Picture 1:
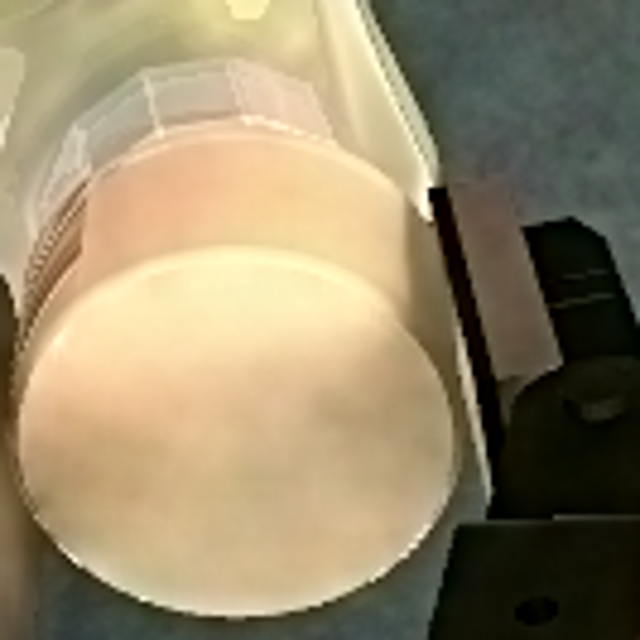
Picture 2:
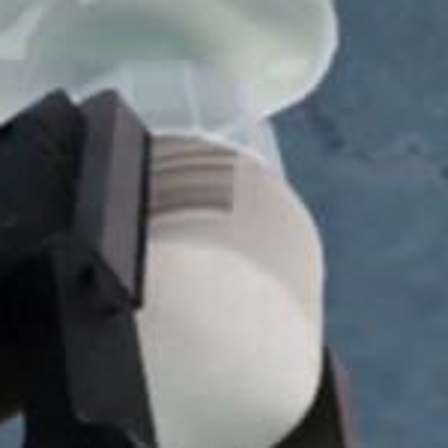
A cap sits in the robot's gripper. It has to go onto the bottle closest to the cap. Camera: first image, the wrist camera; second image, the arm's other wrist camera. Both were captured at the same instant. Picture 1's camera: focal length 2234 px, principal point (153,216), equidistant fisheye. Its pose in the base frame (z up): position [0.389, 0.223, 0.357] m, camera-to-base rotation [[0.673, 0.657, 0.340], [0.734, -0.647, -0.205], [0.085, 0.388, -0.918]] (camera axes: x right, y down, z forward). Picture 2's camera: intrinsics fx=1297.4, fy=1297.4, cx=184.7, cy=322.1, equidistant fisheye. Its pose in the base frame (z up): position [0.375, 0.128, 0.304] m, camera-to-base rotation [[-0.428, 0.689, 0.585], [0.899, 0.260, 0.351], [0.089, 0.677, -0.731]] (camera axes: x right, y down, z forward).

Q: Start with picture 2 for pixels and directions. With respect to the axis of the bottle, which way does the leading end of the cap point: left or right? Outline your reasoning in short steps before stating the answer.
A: Leading end at (170,266)
20 mm back along its center line: (156,369)
If it were straight, that would be at (184,378)
The difference has a component of 26.0 px left
At about 8.7 px/mm, that's 26.0 / 8.7 = 3.0 mm
Its rear end leans asin(3.0 / 20) = 9° that way, so its leading end points right
Answer: Right
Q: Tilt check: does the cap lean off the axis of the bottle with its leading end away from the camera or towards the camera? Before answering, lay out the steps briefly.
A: Leading end at (170,266)
20 mm back along its center line: (156,369)
If it were straight, that would be at (184,378)
The difference has a component of 10.5 px towards the camera
At about 6.13 px/mm, that's 10.5 / 6.13 = 1.7 mm
Its rear end leans asin(1.7 / 20) = 5° that way, so its leading end points away from the camera
Answer: Away
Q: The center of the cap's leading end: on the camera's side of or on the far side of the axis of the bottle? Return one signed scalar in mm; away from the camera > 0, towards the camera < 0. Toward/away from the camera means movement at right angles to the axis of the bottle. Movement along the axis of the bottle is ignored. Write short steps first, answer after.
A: Picture 2: leading end at (170,266), bottle at (167,230)
Picture 1: leading end at (237,318), bottle at (226,283)
Let g be the gap along the axis, d the offset away from picture 2's camera, and s the offset to the right in picture 2
s ≈ -0.2 mm
In picture 2 it looks 4.6 mm out along the axis: 0.63 g + 0.78 d = 4.6
In picture 1 it looks 0.1 mm across the axis (right is positive): 0.85 d + 0.53 s = 0.1
Solving: g = 7.0 mm, d = 0.2 mm
Answer: 0.2
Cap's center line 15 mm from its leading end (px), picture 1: (235,414)
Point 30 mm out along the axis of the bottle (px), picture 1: (269,439)
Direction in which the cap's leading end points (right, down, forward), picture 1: [0.04, -0.49, 0.87]
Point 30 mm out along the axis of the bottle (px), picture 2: (187,395)
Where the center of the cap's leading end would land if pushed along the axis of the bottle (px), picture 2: (165,231)
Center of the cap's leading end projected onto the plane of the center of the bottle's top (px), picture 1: (228,285)
